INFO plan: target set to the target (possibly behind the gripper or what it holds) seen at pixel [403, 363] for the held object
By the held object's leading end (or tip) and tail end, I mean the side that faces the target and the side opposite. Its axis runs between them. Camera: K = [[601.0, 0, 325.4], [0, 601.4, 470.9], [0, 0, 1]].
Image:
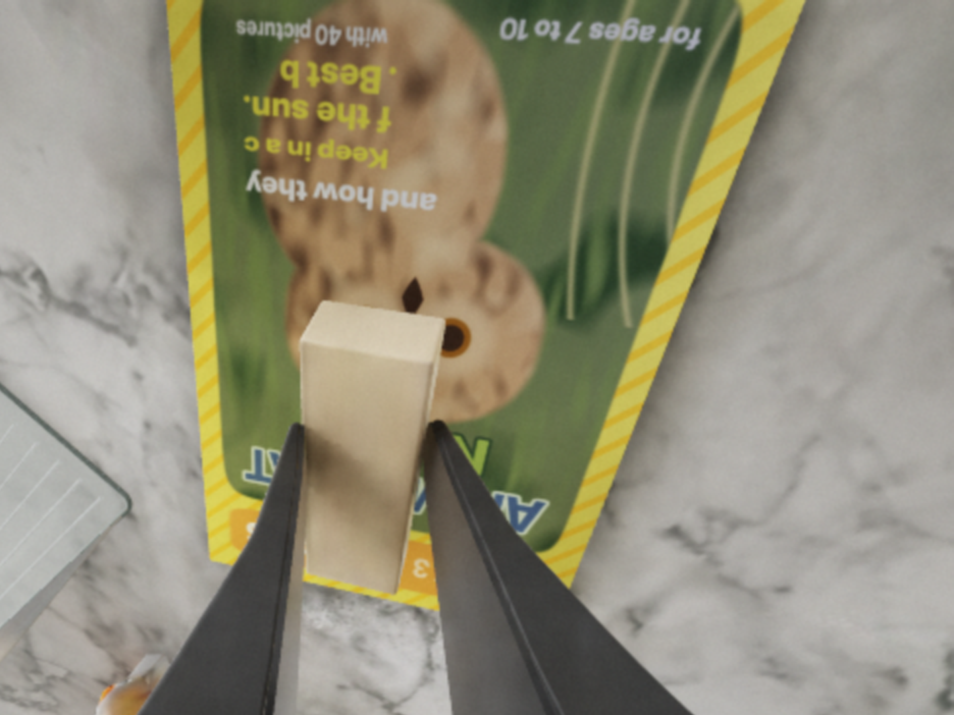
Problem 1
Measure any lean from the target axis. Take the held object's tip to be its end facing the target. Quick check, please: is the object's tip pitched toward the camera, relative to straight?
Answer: Yes
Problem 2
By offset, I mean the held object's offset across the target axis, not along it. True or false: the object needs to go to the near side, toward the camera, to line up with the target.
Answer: True
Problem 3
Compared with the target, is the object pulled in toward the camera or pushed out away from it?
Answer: Pushed out
